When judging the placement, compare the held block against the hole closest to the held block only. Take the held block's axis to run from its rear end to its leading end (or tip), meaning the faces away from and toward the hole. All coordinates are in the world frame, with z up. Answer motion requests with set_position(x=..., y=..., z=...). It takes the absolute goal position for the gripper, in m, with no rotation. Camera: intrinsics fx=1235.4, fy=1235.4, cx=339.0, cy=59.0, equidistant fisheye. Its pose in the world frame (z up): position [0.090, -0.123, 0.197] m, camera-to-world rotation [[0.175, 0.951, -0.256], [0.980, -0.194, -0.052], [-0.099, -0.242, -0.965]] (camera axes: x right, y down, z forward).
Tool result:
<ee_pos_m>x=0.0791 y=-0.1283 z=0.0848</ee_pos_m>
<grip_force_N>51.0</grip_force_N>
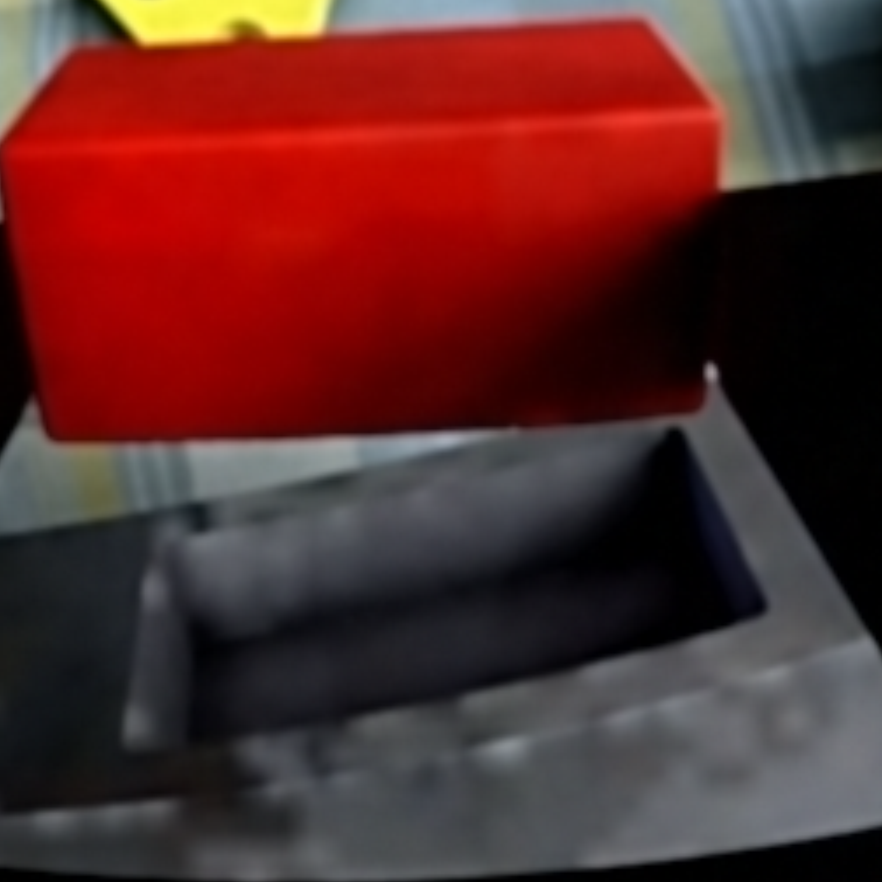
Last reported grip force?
51.0 N
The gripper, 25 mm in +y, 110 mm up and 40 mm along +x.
set_position(x=0.1191, y=-0.1033, z=0.1948)
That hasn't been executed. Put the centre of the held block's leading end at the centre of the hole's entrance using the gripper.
set_position(x=0.1039, y=-0.1277, z=0.0739)
